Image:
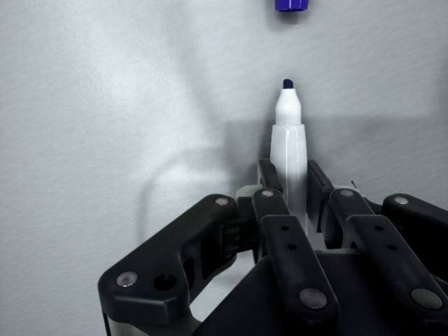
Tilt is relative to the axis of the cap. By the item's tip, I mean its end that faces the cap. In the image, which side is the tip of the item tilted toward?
Left

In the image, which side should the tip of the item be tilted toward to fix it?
Right

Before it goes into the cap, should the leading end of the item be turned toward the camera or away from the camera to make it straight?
toward
